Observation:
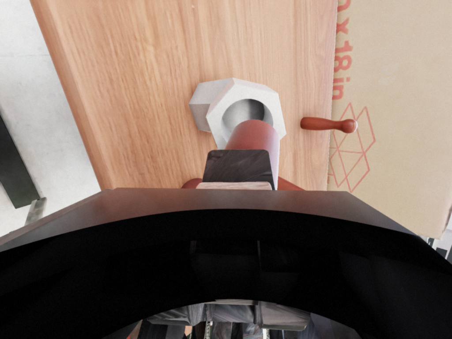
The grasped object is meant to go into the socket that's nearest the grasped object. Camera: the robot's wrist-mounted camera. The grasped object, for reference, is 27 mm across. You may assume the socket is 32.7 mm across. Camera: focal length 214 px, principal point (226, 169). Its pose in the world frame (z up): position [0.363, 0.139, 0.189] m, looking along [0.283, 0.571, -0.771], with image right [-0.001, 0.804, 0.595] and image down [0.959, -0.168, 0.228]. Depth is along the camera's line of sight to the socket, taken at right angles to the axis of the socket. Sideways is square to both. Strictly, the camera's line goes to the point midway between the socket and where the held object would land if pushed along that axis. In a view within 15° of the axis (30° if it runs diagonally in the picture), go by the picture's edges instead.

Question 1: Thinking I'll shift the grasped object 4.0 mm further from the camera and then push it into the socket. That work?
Not yet. That move goes the wrong way. Swing the grasped object's back end 16° to the right and 6° nearer to the camera, pivoting on its leading end. Move the grasped object 4.0 mm nearer to the camera. Then slide it straight in.

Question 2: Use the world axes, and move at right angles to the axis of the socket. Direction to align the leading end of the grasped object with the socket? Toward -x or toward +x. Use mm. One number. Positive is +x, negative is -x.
-3.3

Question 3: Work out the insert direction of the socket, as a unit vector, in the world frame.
[-0.19, 0.59, -0.79]

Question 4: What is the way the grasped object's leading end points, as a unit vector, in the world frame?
[-0.36, 0.72, -0.60]
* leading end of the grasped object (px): (254, 142)
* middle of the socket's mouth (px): (246, 126)
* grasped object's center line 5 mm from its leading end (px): (253, 147)
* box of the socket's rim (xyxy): [220, 98, 273, 150]
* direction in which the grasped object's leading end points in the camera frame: [0.22, -0.60, 0.77]
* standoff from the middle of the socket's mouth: 20.3 mm
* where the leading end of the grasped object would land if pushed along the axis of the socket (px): (250, 131)
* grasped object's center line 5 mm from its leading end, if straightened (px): (255, 145)
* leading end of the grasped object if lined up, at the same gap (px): (250, 136)
